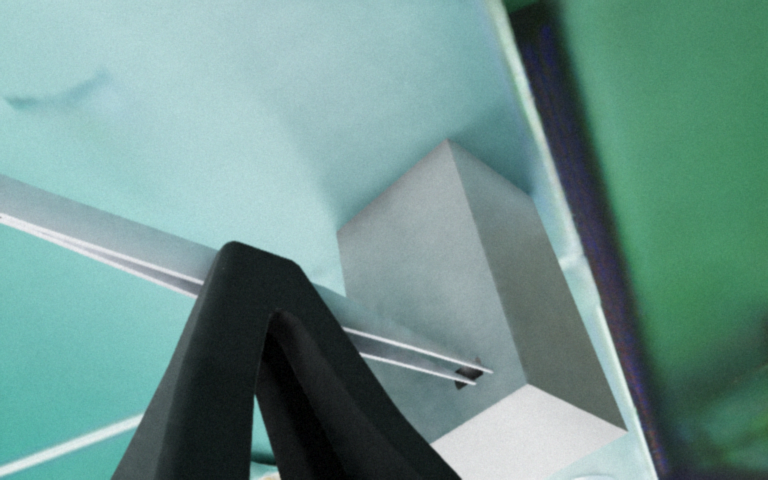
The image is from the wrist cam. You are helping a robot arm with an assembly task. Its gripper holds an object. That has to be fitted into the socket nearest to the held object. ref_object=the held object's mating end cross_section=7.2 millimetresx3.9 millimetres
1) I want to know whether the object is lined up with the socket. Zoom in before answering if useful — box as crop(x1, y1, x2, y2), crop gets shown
crop(360, 260, 580, 480)
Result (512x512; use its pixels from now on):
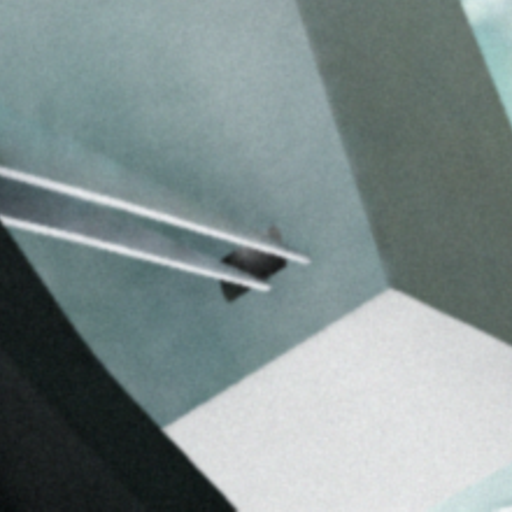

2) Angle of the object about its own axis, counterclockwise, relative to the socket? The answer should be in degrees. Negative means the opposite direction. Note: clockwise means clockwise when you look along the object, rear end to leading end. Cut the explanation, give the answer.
-2

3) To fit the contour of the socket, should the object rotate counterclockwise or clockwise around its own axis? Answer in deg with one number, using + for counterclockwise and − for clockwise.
+2

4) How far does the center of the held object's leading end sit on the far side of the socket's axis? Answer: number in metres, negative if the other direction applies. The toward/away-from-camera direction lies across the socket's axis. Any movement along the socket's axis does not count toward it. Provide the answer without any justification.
-0.0074

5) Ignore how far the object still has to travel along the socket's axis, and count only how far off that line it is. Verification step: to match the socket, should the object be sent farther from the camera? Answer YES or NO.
YES

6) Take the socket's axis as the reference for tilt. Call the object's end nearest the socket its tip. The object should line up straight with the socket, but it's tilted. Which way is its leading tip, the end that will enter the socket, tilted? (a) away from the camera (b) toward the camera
b

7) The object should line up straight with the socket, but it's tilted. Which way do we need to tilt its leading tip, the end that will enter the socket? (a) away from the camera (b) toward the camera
a

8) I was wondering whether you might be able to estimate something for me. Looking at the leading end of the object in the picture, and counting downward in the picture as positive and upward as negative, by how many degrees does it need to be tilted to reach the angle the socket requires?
+3°

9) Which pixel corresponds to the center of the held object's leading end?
(287, 273)

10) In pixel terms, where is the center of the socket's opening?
(251, 264)

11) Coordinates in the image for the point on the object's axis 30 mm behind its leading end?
(40, 180)

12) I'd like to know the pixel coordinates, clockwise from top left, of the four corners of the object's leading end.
(262, 285), (310, 253), (313, 261), (264, 292)

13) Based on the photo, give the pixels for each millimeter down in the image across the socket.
10.6

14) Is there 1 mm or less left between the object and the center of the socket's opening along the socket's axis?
No

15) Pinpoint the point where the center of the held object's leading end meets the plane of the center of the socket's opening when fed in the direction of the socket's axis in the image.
(307, 282)

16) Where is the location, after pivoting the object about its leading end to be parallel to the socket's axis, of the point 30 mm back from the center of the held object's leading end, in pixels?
(55, 165)
